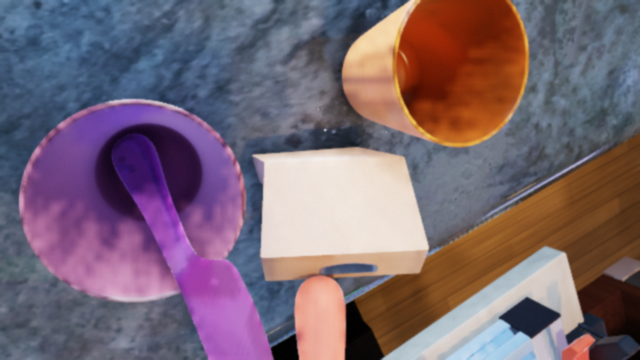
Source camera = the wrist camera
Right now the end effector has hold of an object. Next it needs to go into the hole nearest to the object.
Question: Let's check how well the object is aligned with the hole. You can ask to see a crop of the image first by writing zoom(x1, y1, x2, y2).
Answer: zoom(250, 160, 450, 360)
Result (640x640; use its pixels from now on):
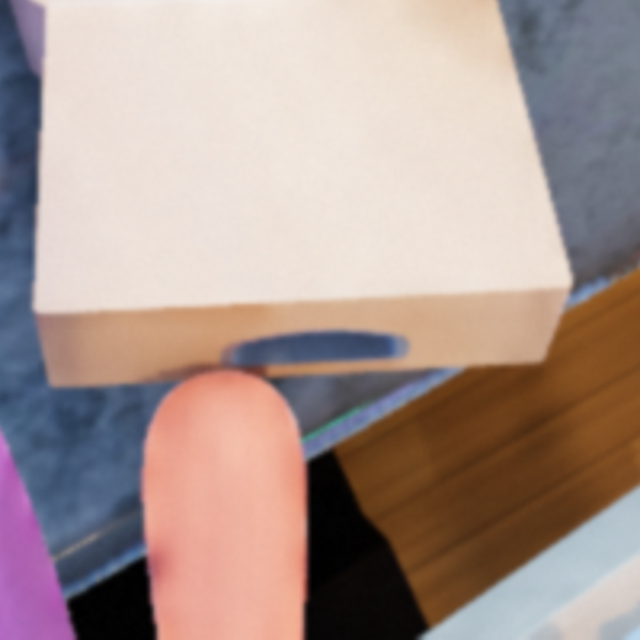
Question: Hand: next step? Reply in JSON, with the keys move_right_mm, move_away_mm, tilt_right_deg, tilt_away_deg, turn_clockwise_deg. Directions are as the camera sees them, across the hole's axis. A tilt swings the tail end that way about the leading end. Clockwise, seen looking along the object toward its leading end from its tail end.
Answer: {"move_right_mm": 13.8, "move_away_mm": -4.4, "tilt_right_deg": 1, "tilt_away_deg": 3, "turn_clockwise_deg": 0}
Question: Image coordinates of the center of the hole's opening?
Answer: (315, 347)
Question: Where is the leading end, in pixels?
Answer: (222, 378)
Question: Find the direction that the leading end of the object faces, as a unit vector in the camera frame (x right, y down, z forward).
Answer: [-0.04, -0.71, 0.70]
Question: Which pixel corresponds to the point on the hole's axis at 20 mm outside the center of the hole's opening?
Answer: (331, 480)
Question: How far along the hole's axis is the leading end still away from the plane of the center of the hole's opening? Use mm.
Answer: 1 mm
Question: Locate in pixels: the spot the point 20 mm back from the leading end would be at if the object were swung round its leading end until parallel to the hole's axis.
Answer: (231, 512)
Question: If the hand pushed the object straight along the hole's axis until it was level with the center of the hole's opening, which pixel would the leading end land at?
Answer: (222, 370)
